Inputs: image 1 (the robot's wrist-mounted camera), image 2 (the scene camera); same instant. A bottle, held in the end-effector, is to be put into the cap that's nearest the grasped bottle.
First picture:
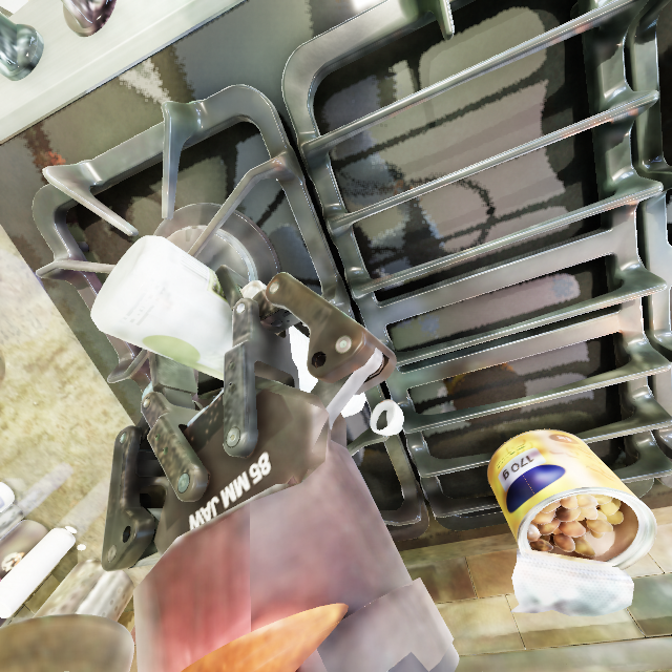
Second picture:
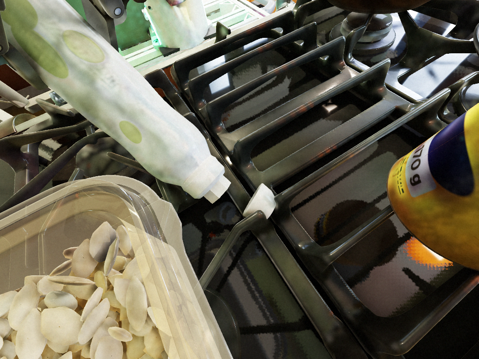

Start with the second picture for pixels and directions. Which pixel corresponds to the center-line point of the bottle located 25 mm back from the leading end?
[199, 173]
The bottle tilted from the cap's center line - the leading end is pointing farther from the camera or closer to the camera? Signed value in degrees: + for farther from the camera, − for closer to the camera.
16
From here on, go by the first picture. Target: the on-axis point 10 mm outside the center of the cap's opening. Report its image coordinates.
[374, 410]
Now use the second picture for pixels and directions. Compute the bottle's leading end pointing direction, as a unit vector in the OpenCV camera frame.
[0.71, 0.68, 0.19]
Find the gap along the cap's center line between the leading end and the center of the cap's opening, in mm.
26.2
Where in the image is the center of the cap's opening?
[252, 198]
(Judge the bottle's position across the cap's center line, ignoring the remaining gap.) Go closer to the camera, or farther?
Closer.
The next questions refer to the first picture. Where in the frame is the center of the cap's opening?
[382, 415]
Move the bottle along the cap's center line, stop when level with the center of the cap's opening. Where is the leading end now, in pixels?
[374, 413]
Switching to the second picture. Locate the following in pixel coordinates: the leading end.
[220, 192]
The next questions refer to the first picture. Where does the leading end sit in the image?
[353, 400]
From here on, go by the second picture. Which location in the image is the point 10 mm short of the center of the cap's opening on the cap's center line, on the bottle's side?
[242, 192]
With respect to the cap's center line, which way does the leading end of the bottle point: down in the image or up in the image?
Down
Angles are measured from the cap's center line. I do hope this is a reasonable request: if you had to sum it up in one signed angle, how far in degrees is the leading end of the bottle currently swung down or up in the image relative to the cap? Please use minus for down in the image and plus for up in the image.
-11°
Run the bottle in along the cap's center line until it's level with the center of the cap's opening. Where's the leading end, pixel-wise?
[245, 208]
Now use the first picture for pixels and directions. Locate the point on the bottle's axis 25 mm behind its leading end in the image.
[336, 391]
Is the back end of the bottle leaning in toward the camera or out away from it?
toward
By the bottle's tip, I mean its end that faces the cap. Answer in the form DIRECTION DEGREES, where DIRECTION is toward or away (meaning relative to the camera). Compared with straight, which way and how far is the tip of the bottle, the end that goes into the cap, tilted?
away 19
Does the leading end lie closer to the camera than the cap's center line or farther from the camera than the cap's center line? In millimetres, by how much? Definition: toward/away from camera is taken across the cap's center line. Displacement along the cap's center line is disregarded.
11.7 mm farther
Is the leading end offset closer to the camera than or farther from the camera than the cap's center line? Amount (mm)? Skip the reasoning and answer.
11.7 mm farther
